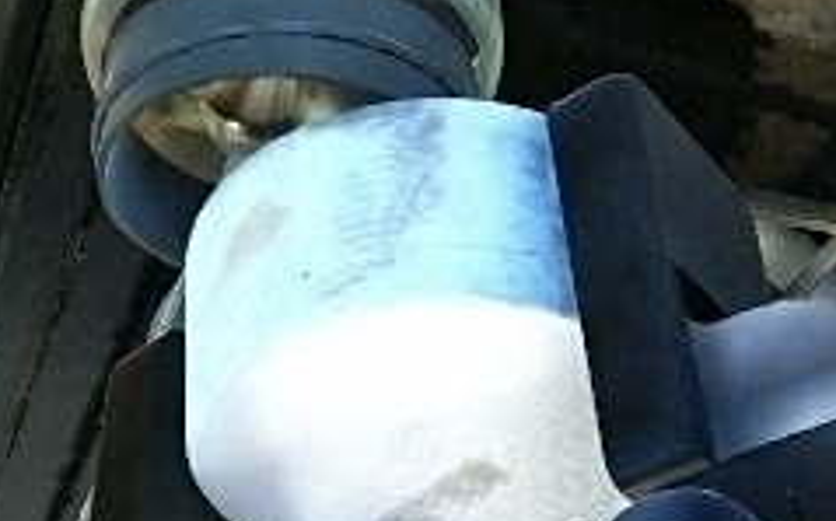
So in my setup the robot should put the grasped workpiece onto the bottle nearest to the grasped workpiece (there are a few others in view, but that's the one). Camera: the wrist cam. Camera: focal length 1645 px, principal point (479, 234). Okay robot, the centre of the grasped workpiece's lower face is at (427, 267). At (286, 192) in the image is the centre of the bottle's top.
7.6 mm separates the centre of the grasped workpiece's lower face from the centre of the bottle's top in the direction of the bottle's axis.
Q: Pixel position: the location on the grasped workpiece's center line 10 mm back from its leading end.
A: (434, 361)
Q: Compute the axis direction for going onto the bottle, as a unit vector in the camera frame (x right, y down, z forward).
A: [-0.01, -0.82, 0.57]
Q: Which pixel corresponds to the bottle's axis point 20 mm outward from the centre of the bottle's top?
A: (272, 392)
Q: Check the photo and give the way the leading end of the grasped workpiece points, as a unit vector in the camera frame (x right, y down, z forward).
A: [-0.08, -0.75, 0.66]
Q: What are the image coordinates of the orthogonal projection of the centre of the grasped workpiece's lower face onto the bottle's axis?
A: (281, 264)
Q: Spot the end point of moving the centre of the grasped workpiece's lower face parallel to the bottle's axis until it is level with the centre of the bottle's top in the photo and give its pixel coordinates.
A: (428, 196)
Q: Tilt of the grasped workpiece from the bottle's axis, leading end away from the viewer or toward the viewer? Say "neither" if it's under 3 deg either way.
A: away
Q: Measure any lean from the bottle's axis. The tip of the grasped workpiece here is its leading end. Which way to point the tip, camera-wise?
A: Toward the camera.
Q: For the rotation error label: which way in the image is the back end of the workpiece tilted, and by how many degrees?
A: Right, 3°
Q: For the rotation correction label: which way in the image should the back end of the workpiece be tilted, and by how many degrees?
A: Left, 3°
